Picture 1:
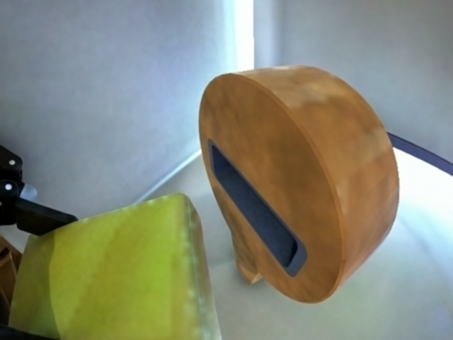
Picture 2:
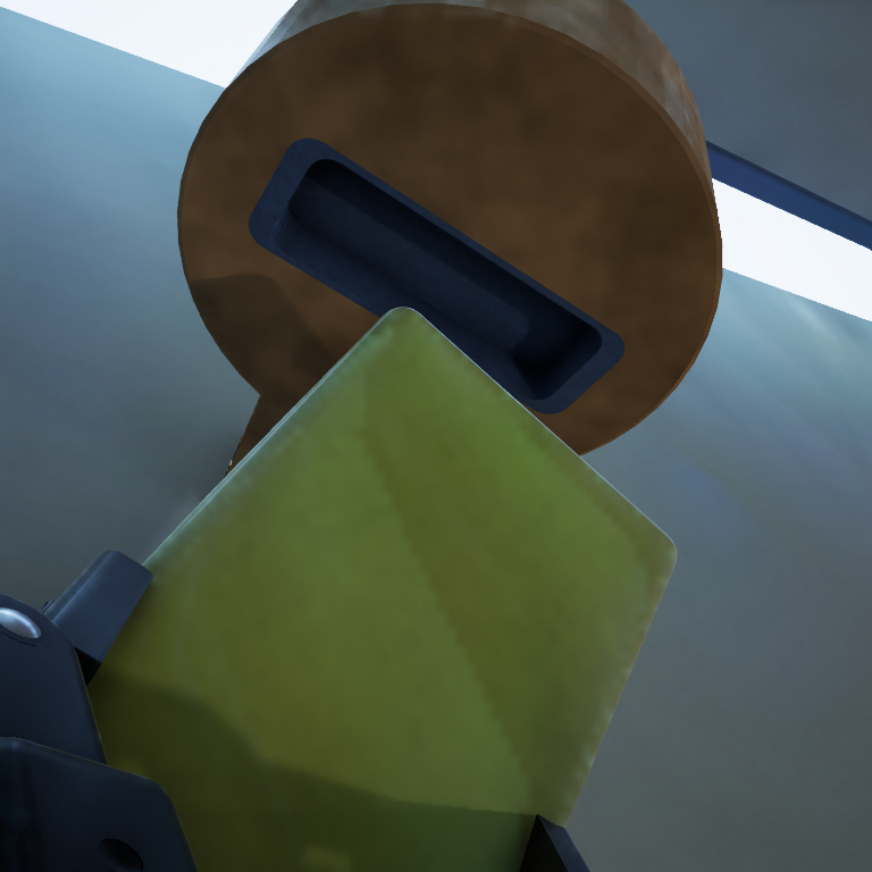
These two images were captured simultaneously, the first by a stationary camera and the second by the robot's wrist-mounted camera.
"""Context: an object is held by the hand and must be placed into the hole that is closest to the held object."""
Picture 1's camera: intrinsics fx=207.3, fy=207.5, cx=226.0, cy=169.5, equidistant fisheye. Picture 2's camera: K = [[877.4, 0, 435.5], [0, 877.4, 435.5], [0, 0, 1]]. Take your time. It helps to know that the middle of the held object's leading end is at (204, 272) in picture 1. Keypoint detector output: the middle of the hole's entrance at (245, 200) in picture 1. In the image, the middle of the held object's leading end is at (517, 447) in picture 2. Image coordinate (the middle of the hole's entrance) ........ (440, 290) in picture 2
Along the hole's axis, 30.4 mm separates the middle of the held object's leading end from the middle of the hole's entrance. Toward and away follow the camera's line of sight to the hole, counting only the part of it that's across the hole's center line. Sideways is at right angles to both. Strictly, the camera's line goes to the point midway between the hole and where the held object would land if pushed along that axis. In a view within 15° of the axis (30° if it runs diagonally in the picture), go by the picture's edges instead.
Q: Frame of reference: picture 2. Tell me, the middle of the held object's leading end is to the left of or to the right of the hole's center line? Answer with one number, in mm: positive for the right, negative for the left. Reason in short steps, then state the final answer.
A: Leading end at (517, 447), hole at (440, 290)
Gap along the axis ≈ 30.4 mm
Pushed straight in, it lands at (528, 345)
Its miss has a component of 95.5 px to the right
Scale that way ≈ 4.88 px/mm
Offset = 95.5 / 4.88 = 19.6 mm
Answer: 19.6
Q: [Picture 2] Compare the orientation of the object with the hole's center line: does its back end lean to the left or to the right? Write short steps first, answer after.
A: Leading end at (517, 447)
50 mm back along its center line: (379, 656)
If it were straight, that would be at (490, 690)
The difference has a component of 115.2 px to the left
At about 6.89 px/mm, that's 115.2 / 6.89 = 16.7 mm
Its back end leans asin(16.7 / 50) = 20° that way, so its leading end points to the right
Answer: left
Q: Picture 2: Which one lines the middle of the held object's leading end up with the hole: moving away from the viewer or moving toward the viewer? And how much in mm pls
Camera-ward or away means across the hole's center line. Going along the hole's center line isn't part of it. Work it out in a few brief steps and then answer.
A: Picture 2: leading end at (517, 447), hole at (440, 290)
Picture 1: leading end at (204, 272), hole at (245, 200)
Let g be the gap along the axis, d the offset away from picture 2's camera, and s the offset to the right in picture 2
s ≈ 19.5 mm
In picture 2 it looks 24.2 mm out along the axis: 0.58 g + 0.81 d - 0.08 s = 24.2
In picture 1 it looks 24.1 mm out along the axis: 0.94 g + 0.16 d - 0.31 s = 24.1
Solving: g = 30.4 mm, d = 10.1 mm
Answer: 10.1 mm toward
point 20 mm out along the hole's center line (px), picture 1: (204, 218)
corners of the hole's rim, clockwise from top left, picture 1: (211, 141), (300, 244), (286, 270), (214, 175)
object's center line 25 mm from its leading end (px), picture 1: (144, 282)
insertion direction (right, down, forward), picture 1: [0.88, -0.34, 0.32]
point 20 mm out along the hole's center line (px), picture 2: (425, 352)
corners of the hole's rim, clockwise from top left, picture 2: (319, 149), (611, 339), (540, 406), (265, 241)
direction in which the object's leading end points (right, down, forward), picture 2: [0.47, -0.61, 0.64]
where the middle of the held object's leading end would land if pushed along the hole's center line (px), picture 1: (274, 236)
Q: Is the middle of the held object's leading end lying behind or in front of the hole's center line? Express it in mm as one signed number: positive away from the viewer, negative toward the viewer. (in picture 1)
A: -10.6
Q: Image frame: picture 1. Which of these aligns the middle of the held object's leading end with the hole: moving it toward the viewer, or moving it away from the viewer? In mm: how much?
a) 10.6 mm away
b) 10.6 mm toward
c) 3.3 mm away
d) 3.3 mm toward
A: a
